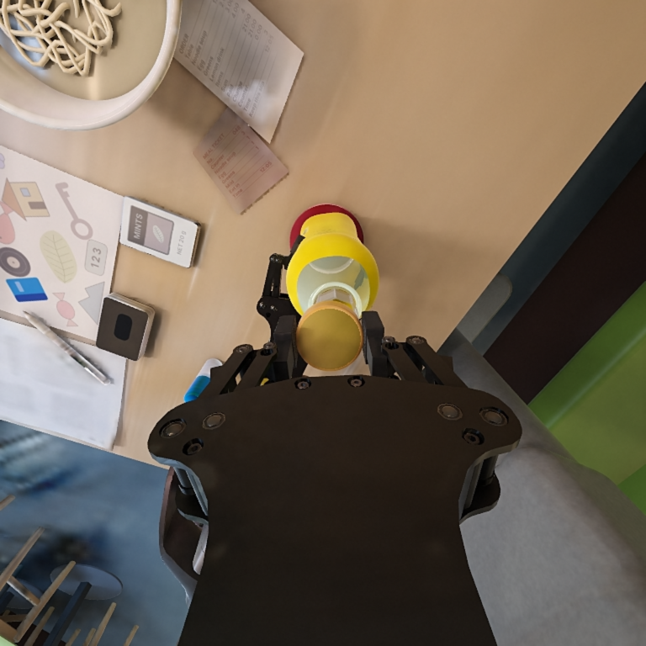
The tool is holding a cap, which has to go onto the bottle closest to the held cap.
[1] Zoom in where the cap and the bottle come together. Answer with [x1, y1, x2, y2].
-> [270, 280, 380, 390]
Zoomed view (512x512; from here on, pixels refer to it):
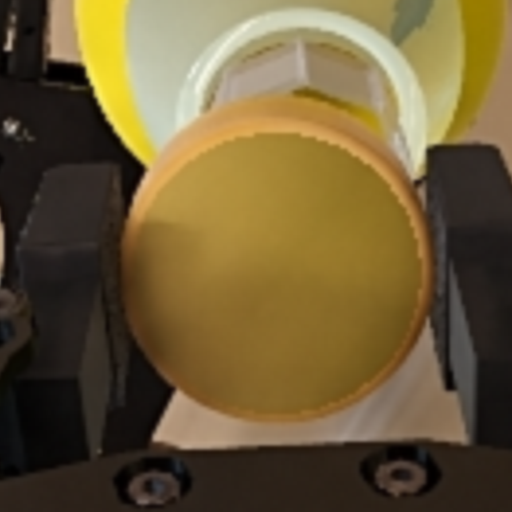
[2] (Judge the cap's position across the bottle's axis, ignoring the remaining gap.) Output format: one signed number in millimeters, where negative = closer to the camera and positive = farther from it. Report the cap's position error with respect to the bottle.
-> -0.8
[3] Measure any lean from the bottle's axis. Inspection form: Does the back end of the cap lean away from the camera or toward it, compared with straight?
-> The back end leans 16° toward the camera.
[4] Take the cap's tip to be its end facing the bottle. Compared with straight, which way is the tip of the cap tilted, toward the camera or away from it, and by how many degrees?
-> Away from the camera, 16°
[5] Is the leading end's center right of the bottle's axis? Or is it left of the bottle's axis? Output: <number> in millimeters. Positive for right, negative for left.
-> -3.7
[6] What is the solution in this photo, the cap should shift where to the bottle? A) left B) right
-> B
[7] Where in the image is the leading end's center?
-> (277, 241)
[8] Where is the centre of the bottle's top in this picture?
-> (305, 177)
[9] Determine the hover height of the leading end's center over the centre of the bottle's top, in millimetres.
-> 16.8 mm
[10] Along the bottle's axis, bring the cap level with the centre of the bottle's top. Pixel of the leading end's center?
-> (273, 174)
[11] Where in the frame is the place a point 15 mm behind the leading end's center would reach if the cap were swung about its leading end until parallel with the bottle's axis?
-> (280, 314)
